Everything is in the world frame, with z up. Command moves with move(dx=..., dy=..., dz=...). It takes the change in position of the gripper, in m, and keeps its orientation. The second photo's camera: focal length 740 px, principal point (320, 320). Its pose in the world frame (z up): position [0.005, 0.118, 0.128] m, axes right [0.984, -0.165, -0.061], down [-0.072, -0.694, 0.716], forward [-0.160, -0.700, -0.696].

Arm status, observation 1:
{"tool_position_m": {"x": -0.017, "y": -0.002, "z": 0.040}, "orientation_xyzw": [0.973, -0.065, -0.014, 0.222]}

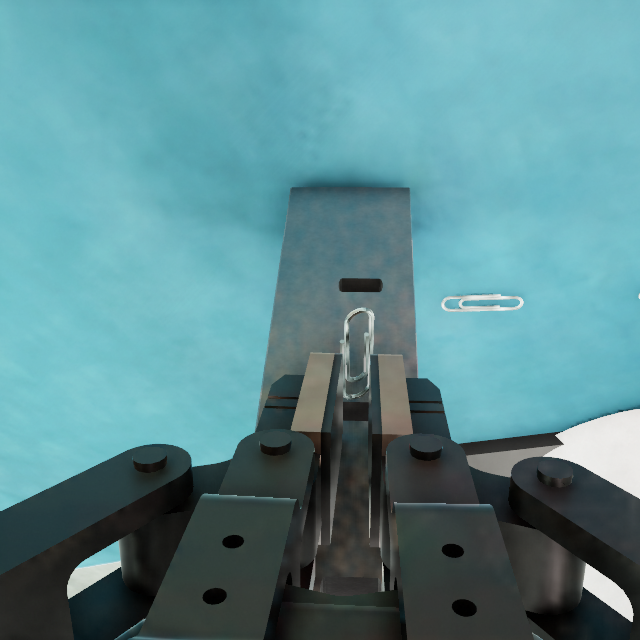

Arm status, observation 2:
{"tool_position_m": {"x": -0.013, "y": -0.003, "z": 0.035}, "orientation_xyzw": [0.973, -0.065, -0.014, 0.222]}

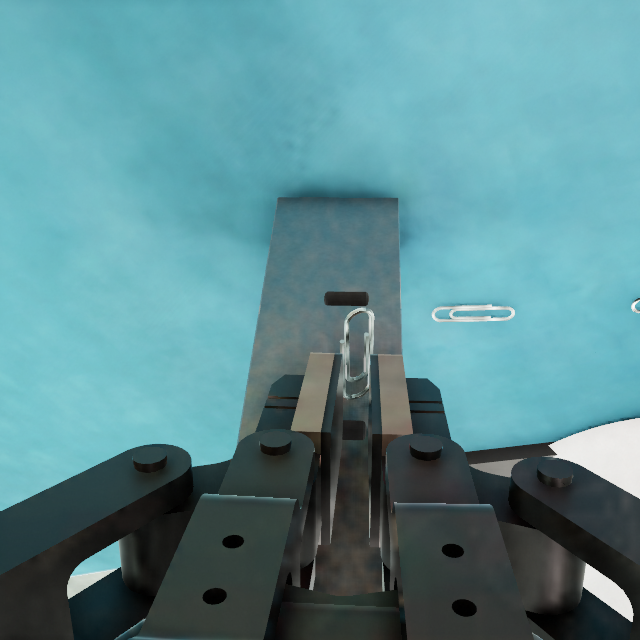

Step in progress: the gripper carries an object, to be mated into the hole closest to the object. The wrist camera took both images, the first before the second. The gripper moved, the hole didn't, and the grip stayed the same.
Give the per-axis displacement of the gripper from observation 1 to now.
{"x": 0.004, "y": -0.001, "z": -0.005}
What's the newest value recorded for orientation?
[0.973, -0.065, -0.014, 0.222]
